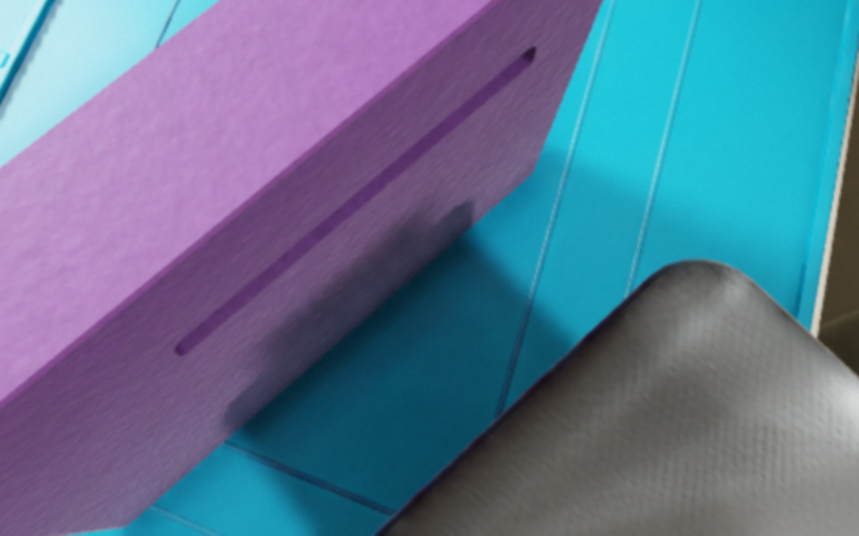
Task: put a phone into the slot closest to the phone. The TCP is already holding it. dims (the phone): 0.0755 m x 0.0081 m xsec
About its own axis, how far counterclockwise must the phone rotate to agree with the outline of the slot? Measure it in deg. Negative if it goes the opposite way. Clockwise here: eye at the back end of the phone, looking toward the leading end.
-1
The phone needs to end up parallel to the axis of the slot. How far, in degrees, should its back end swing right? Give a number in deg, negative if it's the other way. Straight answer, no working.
0
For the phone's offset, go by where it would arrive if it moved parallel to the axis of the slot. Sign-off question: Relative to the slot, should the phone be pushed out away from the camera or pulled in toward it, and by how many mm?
Out away from the camera, 6.0 mm
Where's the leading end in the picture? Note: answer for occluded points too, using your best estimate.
[506, 409]
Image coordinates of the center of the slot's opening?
[363, 196]
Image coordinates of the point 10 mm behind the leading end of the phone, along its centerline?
[560, 469]
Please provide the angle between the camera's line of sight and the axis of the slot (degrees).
76
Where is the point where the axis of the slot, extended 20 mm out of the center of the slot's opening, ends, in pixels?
[450, 291]
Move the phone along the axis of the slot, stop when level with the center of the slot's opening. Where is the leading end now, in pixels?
[331, 212]
